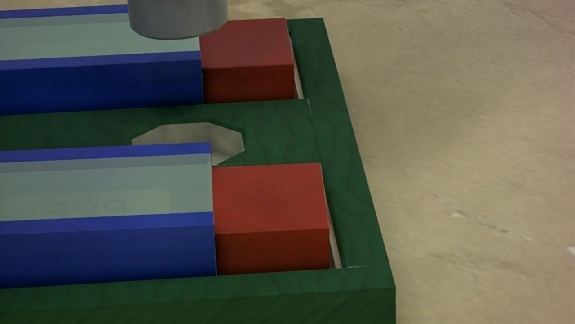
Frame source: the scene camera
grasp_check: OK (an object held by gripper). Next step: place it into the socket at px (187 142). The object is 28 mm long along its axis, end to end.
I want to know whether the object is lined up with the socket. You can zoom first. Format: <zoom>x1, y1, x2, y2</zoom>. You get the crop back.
<zoom>70, 0, 300, 230</zoom>
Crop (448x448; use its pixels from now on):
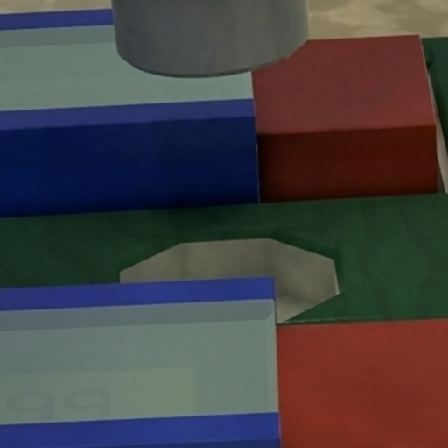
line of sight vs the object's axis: 70°

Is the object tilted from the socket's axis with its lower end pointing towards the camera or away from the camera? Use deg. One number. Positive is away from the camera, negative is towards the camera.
-1
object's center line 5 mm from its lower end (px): (210, 10)

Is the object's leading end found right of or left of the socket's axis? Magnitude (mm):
0.3 mm left

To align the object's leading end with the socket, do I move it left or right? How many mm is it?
0.3 mm right
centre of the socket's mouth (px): (228, 277)

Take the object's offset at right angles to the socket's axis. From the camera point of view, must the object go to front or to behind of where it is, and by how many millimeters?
To front, 11.0 mm
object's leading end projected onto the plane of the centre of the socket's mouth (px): (224, 244)

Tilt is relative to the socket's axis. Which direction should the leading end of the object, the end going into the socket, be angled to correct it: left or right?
left

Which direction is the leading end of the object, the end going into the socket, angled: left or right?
right
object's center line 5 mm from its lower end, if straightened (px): (212, 10)
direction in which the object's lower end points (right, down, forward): [0.08, 0.91, 0.41]
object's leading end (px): (214, 45)
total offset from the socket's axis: 11.0 mm
